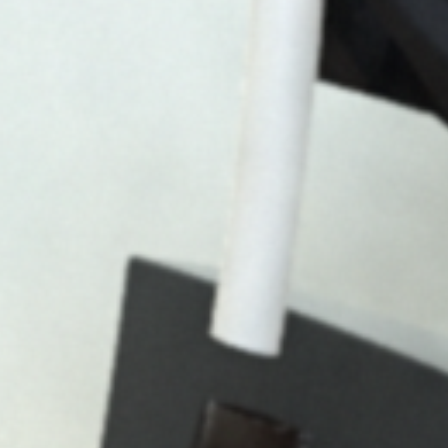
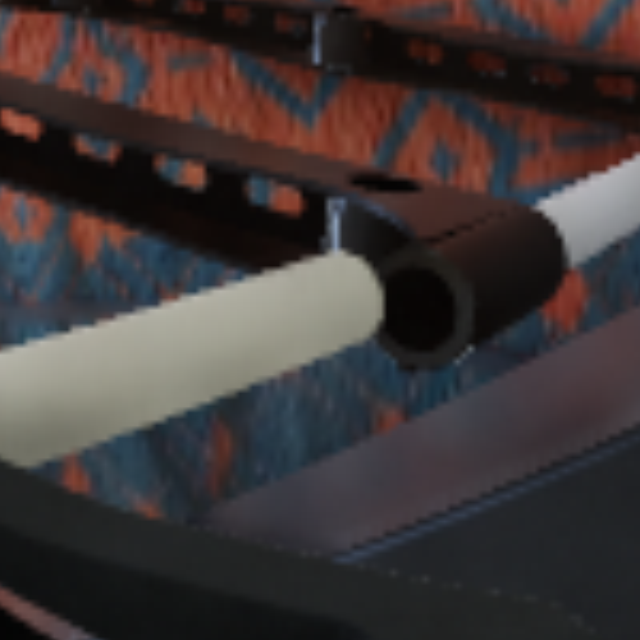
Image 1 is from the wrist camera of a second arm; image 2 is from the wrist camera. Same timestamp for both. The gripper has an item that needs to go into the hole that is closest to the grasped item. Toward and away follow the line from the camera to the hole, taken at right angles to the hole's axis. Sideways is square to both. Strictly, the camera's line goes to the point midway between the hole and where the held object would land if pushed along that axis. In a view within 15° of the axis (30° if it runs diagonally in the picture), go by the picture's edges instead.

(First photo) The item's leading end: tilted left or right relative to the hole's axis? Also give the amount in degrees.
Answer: 0.5° left

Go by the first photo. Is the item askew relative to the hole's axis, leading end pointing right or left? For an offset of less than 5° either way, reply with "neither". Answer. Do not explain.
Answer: neither

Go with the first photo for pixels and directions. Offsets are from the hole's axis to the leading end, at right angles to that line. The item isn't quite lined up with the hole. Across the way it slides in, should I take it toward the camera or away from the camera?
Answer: away

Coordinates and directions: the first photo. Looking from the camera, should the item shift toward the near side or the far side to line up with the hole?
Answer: Far side

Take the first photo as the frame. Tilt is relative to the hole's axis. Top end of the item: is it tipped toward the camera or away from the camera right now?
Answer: toward
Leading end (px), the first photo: [244, 343]
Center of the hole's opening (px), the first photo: [255, 416]
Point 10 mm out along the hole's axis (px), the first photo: [264, 367]
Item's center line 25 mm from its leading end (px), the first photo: [263, 218]
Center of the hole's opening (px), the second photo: [417, 309]
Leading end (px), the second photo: [344, 297]
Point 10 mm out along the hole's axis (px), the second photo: [383, 325]
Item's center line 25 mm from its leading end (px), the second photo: [225, 339]
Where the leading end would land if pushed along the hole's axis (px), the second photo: [393, 275]
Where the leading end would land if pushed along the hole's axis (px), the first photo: [233, 411]
